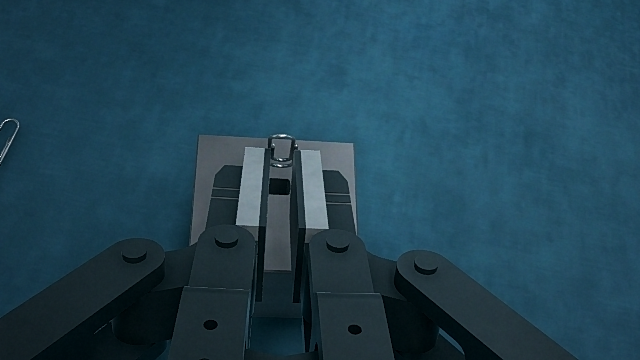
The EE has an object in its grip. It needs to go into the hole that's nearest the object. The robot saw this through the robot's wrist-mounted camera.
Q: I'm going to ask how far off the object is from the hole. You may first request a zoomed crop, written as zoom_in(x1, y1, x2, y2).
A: zoom_in(190, 50, 380, 240)
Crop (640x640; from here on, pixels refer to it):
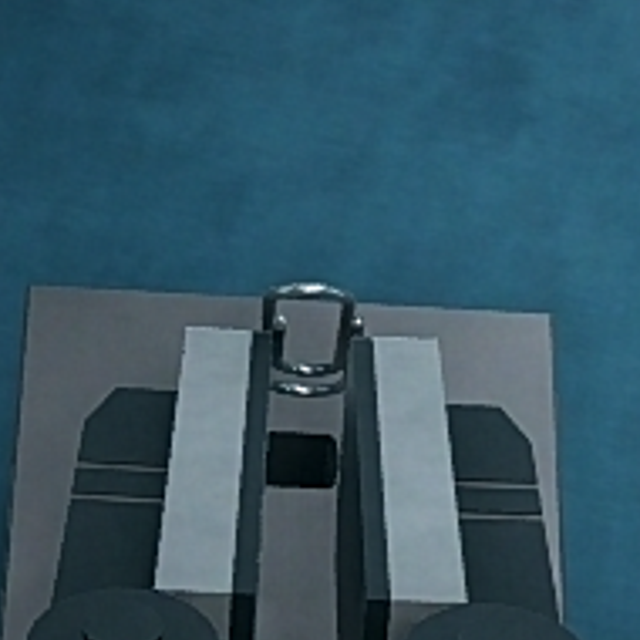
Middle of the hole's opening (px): (270,458)
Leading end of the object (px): (303,392)
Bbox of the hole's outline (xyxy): [199, 427, 338, 490]
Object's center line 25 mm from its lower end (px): (313,302)
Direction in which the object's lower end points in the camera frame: [-0.08, 0.25, 0.96]
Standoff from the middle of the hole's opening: 22 mm
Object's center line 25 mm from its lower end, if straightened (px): (330,228)
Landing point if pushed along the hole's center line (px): (284,510)
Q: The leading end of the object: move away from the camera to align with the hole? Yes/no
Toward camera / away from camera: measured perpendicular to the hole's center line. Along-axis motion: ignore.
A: Yes
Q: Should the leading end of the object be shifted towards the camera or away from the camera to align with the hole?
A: Away
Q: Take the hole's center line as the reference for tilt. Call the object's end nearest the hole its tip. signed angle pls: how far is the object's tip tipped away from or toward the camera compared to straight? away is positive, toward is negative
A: +15°
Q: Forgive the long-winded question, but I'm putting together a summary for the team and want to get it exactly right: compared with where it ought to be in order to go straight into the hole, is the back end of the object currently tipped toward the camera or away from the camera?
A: Toward
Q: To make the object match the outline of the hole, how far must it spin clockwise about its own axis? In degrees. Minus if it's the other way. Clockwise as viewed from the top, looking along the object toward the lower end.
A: -1
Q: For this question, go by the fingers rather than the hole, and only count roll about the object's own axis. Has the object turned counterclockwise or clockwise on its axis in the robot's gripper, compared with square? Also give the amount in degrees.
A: 0 degrees
